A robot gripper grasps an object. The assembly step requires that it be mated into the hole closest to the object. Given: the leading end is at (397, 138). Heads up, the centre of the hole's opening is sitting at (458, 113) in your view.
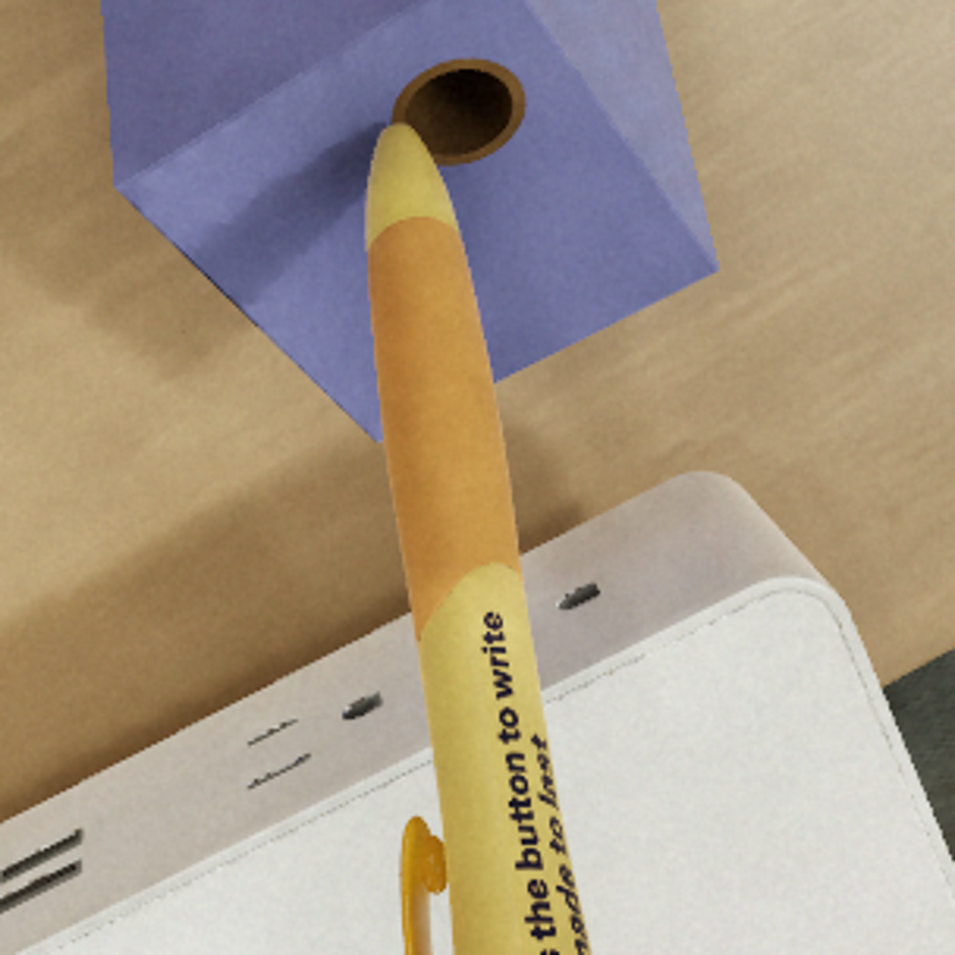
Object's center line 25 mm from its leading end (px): (424, 319)
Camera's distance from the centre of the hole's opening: 23.7 cm
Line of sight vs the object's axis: 42 degrees
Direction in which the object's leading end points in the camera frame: [-0.06, -0.87, 0.48]
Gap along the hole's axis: 2.1 mm
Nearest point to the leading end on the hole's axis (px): (461, 128)
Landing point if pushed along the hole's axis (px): (394, 123)
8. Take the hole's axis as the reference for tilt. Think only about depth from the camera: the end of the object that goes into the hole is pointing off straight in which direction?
Away from the camera
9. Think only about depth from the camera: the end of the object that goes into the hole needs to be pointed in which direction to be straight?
Toward the camera
